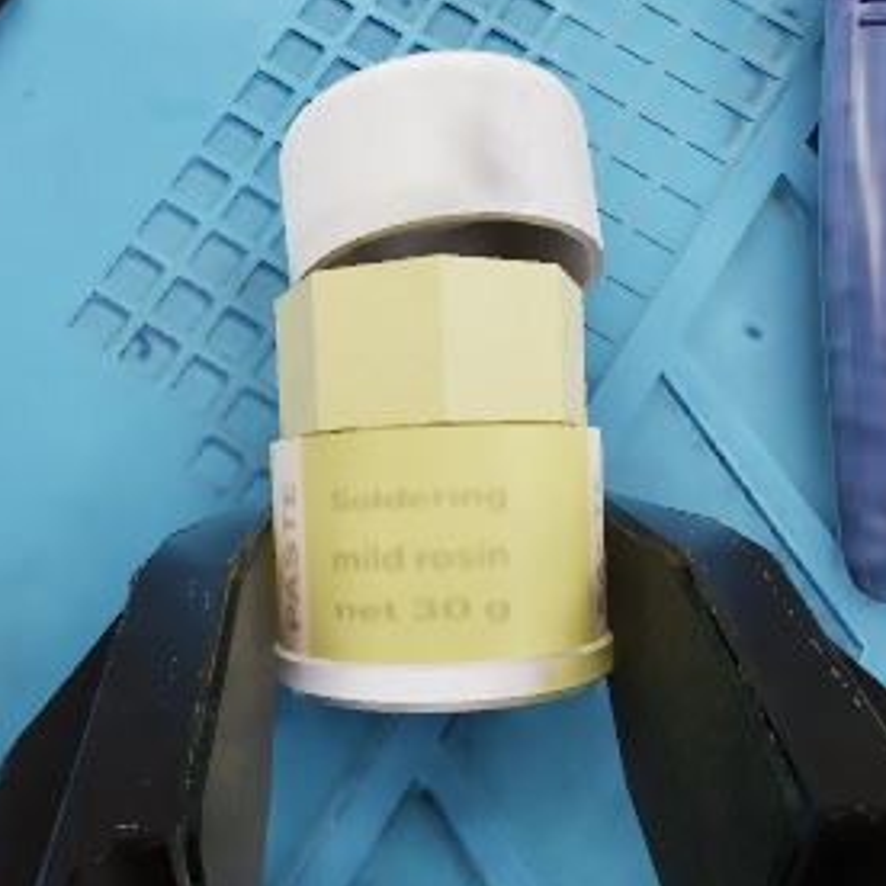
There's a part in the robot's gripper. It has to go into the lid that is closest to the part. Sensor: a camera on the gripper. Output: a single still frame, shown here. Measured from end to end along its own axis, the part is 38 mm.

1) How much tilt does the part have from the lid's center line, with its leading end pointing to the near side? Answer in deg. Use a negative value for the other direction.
11

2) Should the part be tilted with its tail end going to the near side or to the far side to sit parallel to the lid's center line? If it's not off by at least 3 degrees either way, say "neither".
Near side

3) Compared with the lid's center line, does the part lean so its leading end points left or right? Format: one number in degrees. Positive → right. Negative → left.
5

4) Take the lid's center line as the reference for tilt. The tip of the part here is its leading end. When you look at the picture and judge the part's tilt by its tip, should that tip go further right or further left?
The tip should go further left.

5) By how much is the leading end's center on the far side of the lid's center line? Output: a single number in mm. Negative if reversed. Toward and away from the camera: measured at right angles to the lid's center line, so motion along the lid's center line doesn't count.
-9.9

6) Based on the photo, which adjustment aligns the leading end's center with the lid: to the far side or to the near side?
Far side
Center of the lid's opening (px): (447, 291)
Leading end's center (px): (429, 295)
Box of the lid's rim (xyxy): [304, 219, 591, 345]
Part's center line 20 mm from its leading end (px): (436, 495)
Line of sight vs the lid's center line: 67 degrees
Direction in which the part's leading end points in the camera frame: [-0.04, -1.00, -0.04]
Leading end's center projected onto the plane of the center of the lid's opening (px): (424, 254)
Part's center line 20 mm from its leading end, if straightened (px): (451, 490)
